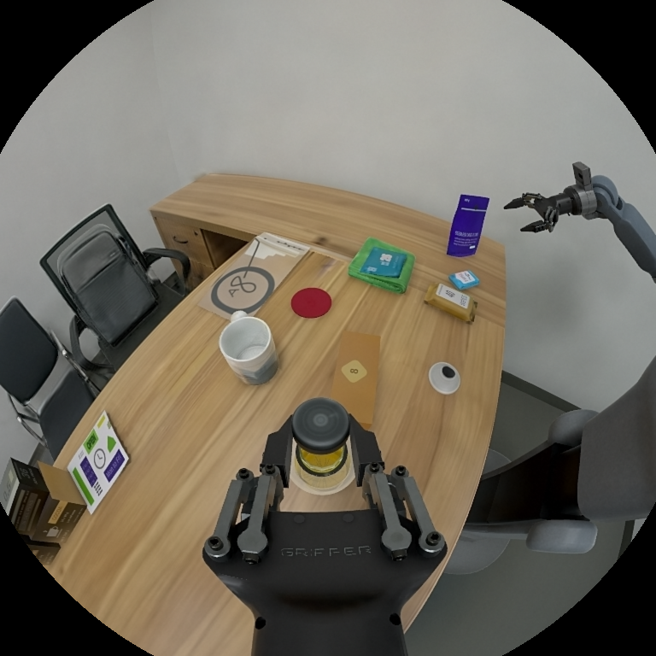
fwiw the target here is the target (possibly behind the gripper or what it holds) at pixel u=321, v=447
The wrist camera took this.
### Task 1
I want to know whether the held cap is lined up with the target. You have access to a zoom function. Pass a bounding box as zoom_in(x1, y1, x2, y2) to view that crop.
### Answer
zoom_in(270, 390, 380, 500)
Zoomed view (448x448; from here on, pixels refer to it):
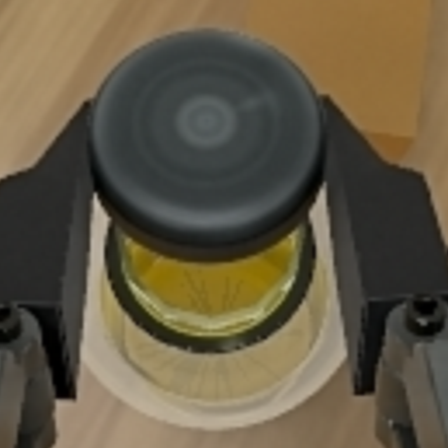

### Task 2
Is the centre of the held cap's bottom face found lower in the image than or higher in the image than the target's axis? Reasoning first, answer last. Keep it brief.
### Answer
Bottom at [207, 156], target at [210, 233]
Gap along the axis ≈ 19.1 mm
Pushed straight on, it lands at [208, 181]
Its miss has a component of 51.8 px toward the top of the picture
Scale that way ≈ 5.09 px/mm
Offset = 51.8 / 5.09 = 10.2 mm
Final answer: Higher

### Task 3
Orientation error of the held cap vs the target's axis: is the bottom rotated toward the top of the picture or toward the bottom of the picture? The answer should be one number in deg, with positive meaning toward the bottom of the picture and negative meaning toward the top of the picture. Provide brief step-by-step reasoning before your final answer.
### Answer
Bottom at [207, 156]
10 mm back along its center line: [206, 130]
If it were straight, that would be at [206, 141]
The difference has a component of 11.4 px toward the top of the picture
At about 5.77 px/mm, that's 11.4 / 5.77 = 2.0 mm
Its top leans asin(2.0 / 10) = 12° that way, so its bottom points toward the bottom of the picture
Final answer: 12

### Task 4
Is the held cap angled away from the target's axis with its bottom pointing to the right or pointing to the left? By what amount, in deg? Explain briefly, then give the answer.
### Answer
Bottom at [207, 156]
10 mm back along its center line: [206, 130]
If it were straight, that would be at [206, 141]
The difference has a component of 0.1 px to the left
At about 6.08 px/mm, that's 0.1 / 6.08 = 0.0 mm
Its top leans asin(0.0 / 10) = 0° that way
Final answer: 0°

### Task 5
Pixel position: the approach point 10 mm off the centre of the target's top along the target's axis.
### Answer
[210, 223]

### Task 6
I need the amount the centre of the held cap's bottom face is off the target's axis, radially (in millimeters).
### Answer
10.2
